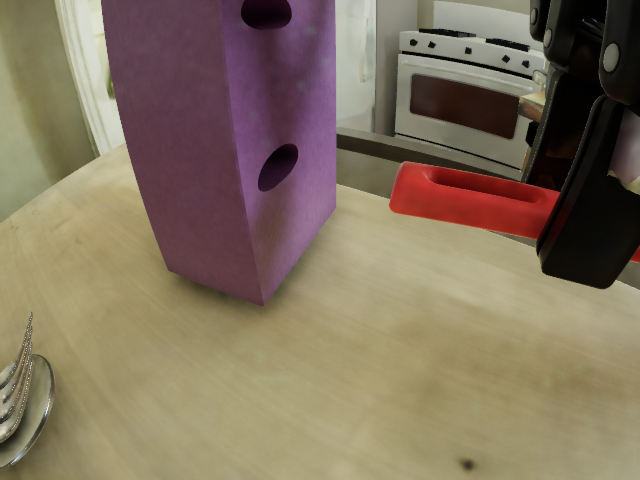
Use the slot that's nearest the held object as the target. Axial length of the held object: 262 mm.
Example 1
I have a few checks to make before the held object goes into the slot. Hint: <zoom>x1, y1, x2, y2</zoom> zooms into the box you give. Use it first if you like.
<zoom>150, 0, 510, 360</zoom>
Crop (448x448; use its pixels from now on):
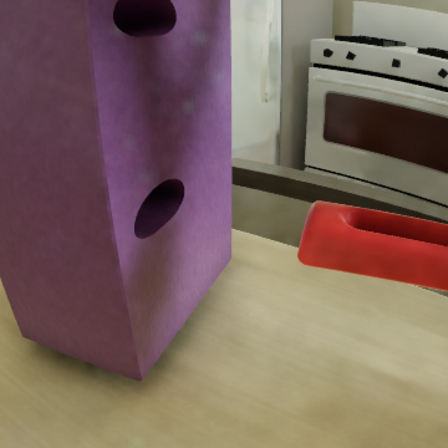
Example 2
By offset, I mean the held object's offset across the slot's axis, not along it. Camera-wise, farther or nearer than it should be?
Nearer
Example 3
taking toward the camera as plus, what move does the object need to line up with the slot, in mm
-0.9 mm
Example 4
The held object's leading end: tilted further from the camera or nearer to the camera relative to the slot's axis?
nearer
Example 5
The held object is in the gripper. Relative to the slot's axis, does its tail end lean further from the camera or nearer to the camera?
further
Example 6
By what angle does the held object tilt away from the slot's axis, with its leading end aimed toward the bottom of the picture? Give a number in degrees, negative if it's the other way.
2
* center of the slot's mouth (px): (161, 205)
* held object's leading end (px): (303, 227)
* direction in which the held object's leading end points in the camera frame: [-0.94, -0.18, 0.28]
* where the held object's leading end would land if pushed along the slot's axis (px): (159, 204)
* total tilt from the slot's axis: 3°
